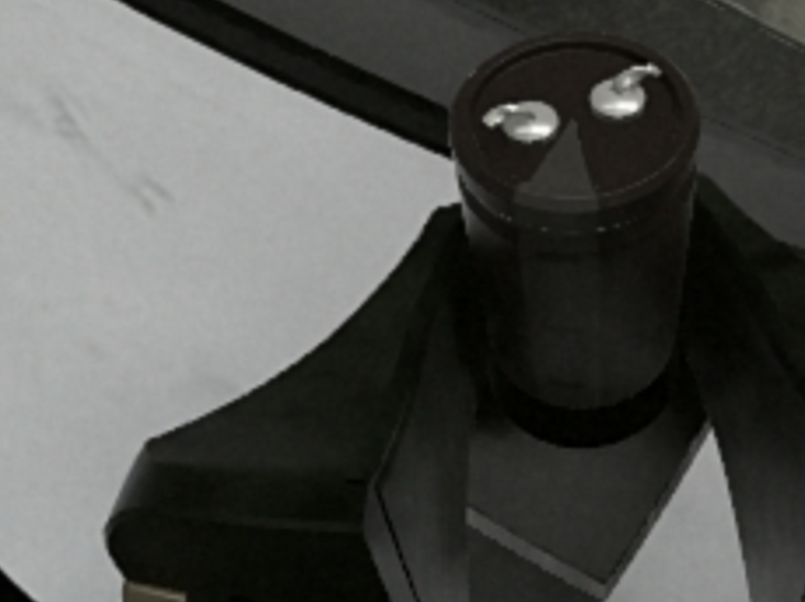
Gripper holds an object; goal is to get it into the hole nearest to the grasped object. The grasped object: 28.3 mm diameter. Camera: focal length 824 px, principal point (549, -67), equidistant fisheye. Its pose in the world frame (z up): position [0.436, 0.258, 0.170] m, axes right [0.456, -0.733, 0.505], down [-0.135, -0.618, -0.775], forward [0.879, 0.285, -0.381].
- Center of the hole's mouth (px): (582, 360)
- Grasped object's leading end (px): (583, 331)
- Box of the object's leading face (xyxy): [490, 258, 674, 412]
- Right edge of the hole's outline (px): (678, 351)
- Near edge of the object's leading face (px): (588, 412)
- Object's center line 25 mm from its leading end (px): (579, 237)
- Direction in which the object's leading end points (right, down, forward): [0.05, 0.84, 0.53]
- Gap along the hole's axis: 2.5 mm
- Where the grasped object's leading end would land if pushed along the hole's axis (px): (583, 337)
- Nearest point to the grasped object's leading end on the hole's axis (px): (582, 354)

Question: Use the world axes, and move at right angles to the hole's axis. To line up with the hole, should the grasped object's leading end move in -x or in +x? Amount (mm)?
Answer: 3.1 mm -x

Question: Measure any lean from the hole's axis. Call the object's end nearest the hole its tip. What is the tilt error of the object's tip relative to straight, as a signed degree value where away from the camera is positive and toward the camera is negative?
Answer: -7°

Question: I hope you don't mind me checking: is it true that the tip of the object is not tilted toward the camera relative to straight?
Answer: No

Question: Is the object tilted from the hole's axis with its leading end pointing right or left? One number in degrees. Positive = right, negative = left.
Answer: -1

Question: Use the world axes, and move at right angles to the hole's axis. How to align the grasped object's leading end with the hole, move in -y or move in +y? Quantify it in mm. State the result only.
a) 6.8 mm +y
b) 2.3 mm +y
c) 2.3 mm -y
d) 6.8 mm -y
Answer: c

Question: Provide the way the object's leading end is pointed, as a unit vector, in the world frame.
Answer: [0.38, -0.40, -0.83]

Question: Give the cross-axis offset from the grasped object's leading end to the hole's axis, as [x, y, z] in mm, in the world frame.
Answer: [-3.1, -2.3, -0.8]

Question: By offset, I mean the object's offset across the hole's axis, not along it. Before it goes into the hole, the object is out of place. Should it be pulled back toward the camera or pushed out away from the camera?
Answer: Pulled back

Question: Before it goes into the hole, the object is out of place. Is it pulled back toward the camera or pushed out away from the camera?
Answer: Pushed out

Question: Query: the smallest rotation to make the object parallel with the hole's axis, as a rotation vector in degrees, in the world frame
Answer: [2, -5, 4]
